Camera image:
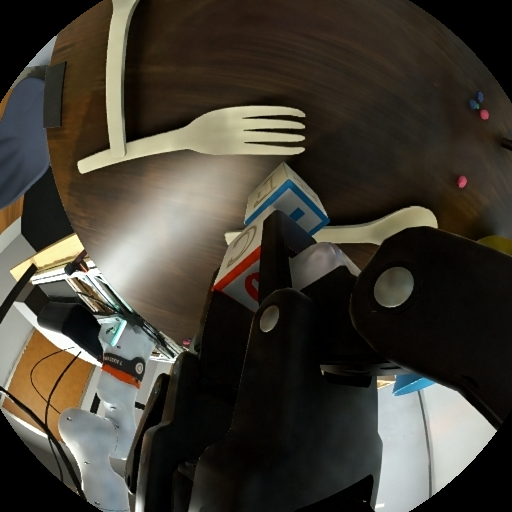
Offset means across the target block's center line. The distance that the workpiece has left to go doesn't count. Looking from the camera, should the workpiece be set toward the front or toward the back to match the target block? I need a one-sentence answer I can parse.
It should be set toward the front.

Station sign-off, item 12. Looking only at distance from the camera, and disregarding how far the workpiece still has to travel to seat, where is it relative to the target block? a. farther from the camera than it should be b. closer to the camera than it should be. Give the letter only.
a

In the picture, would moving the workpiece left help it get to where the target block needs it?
No

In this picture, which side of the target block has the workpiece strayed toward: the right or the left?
It has strayed toward the left.

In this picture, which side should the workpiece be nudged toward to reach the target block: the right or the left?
It should be nudged toward the right.

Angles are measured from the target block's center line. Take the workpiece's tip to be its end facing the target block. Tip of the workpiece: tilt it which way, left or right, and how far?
3° to the left

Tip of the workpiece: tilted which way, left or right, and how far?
3° to the right

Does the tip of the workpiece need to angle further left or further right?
Further left

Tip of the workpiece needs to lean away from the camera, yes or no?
No

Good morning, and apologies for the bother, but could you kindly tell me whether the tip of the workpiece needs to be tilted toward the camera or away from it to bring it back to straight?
Toward

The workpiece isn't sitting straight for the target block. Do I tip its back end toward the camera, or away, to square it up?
Away
